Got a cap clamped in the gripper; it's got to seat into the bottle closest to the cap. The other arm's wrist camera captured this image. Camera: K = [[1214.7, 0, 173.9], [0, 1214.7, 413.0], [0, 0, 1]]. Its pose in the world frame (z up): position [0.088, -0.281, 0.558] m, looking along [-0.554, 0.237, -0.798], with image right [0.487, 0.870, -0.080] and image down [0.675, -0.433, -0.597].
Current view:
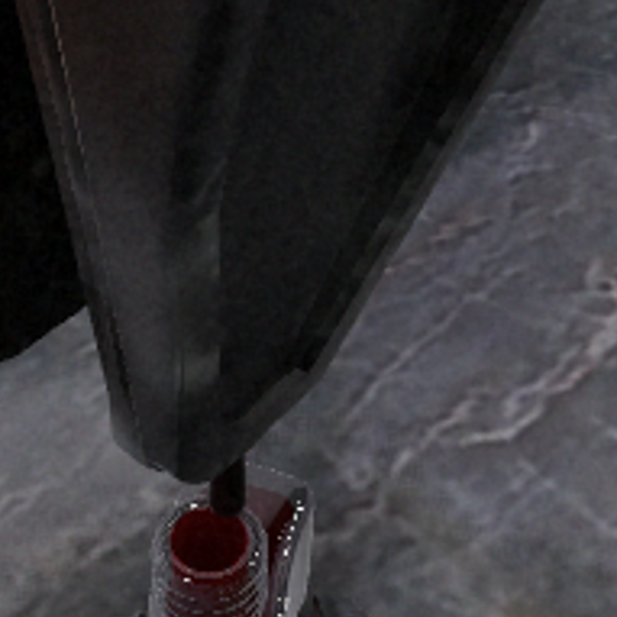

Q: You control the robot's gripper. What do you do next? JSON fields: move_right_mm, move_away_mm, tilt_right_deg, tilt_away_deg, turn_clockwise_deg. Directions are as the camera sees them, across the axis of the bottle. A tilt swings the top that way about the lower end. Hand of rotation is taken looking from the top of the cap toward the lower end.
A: {"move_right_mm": -2.1, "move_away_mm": -2.5, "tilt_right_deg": -4, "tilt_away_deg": -2, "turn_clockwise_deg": 0}

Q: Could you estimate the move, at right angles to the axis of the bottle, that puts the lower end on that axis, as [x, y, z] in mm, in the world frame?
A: [1.3, -2.9, 0.0]

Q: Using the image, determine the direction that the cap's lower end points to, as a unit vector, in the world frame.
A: [0.00, -0.08, -1.00]

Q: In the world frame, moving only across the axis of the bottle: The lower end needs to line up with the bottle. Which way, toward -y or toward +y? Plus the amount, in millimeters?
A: -y, 2.9 mm

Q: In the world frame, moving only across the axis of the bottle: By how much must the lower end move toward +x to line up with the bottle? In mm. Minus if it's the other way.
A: 1.3

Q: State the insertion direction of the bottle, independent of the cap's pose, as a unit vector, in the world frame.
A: [0.00, 0.00, -1.00]

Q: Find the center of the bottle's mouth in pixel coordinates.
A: (208, 539)

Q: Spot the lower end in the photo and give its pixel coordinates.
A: (226, 506)

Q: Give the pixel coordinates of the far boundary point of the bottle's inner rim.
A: (206, 507)

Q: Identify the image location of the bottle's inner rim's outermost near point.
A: (211, 571)

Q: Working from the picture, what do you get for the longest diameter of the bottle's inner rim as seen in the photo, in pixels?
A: 74 px

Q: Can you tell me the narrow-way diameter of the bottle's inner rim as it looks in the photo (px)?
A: 63 px

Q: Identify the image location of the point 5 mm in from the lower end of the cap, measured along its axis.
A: (228, 476)

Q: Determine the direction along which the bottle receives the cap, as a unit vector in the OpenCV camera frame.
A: [0.08, 0.60, 0.80]

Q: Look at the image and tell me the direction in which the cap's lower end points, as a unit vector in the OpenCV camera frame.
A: [0.01, 0.63, 0.78]

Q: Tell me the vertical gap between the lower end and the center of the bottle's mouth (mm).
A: 1.9 mm

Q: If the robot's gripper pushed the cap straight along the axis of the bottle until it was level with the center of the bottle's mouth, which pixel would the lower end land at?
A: (227, 516)
